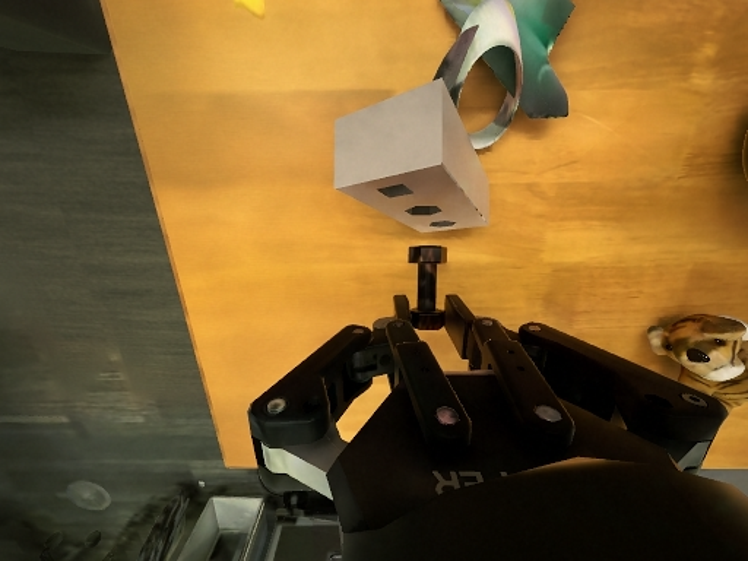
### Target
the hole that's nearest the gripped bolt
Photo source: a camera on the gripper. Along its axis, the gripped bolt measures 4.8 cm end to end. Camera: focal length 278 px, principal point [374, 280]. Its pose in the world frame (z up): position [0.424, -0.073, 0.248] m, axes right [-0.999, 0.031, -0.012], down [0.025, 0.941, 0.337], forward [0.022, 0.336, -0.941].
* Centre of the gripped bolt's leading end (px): [427, 245]
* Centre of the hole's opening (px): [423, 210]
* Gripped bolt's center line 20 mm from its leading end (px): [427, 279]
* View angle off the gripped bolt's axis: 87.1 degrees
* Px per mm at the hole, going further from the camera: 0.5
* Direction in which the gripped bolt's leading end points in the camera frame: [0.01, -1.00, -0.08]
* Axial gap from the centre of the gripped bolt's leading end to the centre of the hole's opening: 22.9 mm
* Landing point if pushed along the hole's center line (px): [427, 207]
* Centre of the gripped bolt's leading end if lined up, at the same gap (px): [423, 247]
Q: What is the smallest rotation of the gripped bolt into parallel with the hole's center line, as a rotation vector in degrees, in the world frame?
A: [7, 0, 0]
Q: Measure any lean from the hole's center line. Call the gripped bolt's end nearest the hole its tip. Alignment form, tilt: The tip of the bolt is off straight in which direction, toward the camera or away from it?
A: The tip is off straight by 6.4° toward the camera.
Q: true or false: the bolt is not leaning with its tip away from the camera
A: true
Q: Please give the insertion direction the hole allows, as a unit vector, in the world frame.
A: [-0.03, -0.93, -0.37]
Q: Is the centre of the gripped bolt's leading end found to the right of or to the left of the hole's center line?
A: Right
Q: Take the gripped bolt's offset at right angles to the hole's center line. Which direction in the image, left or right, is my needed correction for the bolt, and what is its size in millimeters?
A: Left, 2.7 mm
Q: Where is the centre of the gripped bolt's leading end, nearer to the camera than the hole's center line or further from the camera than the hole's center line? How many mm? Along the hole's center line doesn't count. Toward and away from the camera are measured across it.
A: Can't tell exactly from this view: probably between 15.0 mm nearer and 2.0 mm nearer. I'd look again from closer, or from another side.
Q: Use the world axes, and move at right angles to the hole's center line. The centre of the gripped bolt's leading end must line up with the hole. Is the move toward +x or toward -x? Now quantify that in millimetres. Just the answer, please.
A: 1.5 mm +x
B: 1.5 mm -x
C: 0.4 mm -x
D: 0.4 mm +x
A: A
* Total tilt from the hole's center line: 6.5 degrees
